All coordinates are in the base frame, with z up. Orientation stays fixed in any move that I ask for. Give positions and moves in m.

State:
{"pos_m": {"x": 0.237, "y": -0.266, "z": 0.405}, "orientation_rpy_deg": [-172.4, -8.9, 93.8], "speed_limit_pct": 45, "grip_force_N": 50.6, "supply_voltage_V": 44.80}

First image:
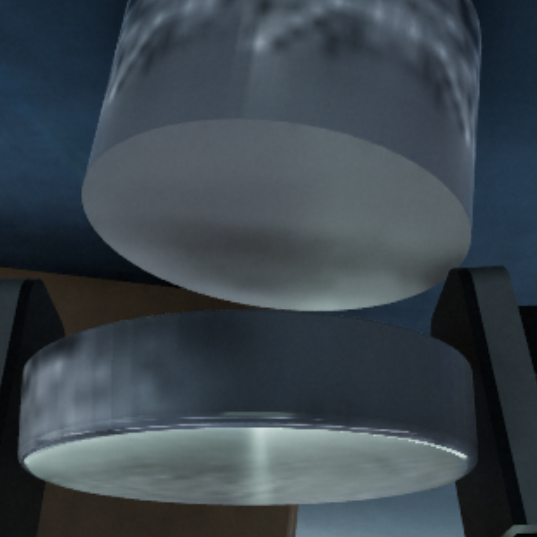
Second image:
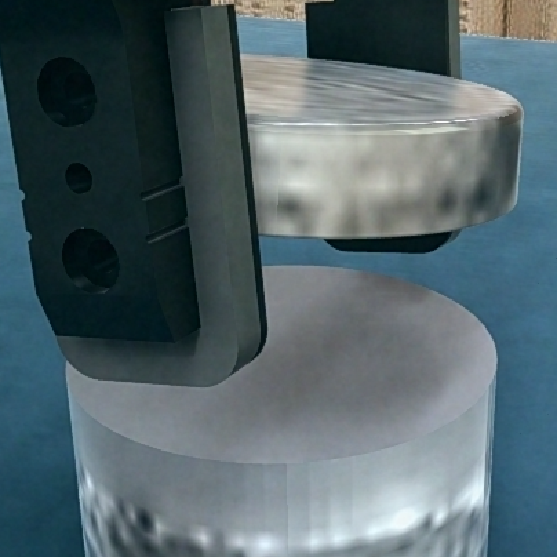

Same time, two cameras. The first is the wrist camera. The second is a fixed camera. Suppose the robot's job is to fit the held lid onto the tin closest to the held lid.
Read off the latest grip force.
50.6 N
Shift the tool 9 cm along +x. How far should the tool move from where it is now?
{"x": 0.090, "y": 0.000, "z": 0.000}
